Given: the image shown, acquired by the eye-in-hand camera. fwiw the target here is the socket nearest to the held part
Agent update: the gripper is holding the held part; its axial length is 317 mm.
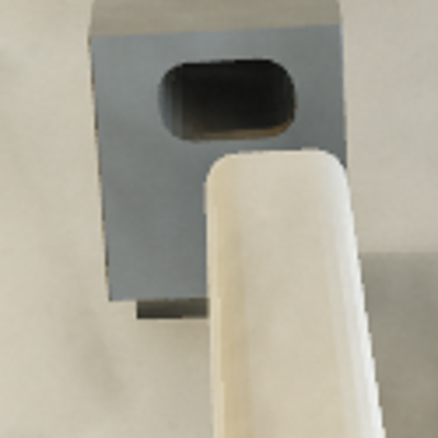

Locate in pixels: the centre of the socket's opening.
(227, 100)
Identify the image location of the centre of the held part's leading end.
(274, 172)
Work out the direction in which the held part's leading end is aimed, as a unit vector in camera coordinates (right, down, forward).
[-0.01, -0.50, 0.86]
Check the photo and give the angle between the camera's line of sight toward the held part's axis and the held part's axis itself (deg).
31°
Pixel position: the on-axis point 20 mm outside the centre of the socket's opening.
(229, 162)
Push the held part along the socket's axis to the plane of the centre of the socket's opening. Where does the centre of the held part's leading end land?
(268, 98)
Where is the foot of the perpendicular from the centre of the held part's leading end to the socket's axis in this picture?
(229, 175)
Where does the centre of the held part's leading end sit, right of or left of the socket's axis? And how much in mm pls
right, 4.9 mm
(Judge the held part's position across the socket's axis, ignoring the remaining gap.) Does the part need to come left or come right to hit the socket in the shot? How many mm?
Left, 4.9 mm
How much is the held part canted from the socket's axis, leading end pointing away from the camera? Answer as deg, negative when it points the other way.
-9
